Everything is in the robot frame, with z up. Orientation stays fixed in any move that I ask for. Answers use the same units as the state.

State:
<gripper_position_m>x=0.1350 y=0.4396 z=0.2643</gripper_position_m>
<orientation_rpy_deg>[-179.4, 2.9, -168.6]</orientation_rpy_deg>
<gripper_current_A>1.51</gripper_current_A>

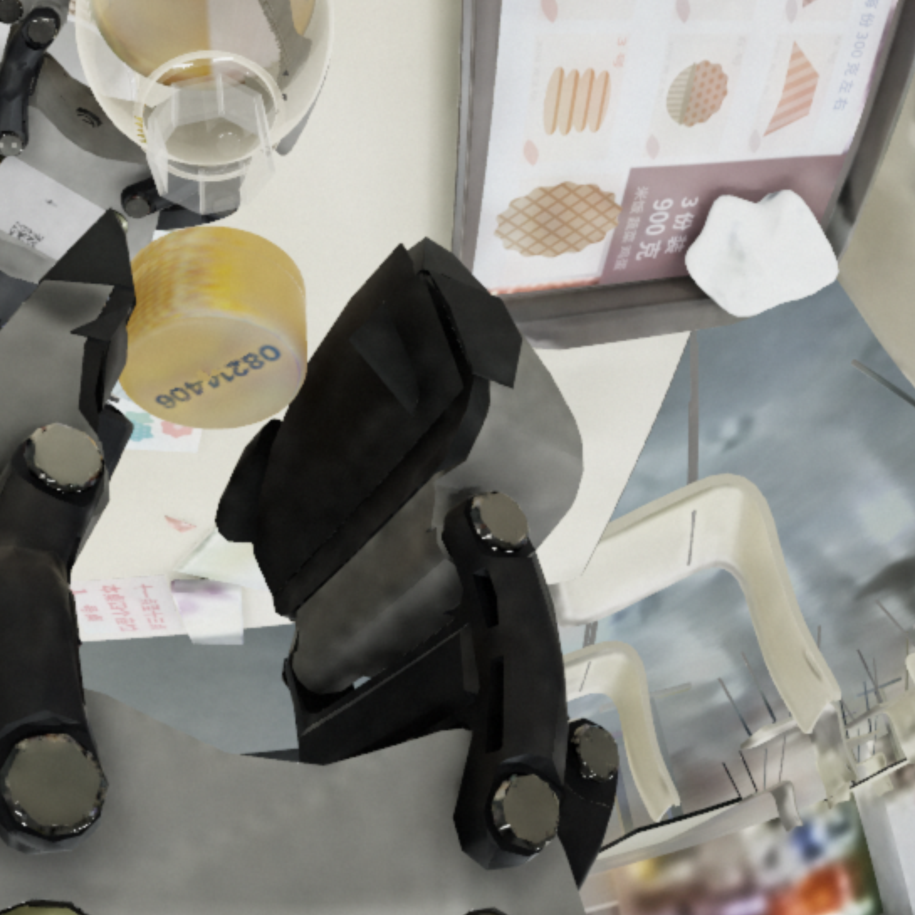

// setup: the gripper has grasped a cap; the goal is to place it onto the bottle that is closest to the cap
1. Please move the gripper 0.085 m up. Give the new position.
x=0.1350 y=0.4396 z=0.3493
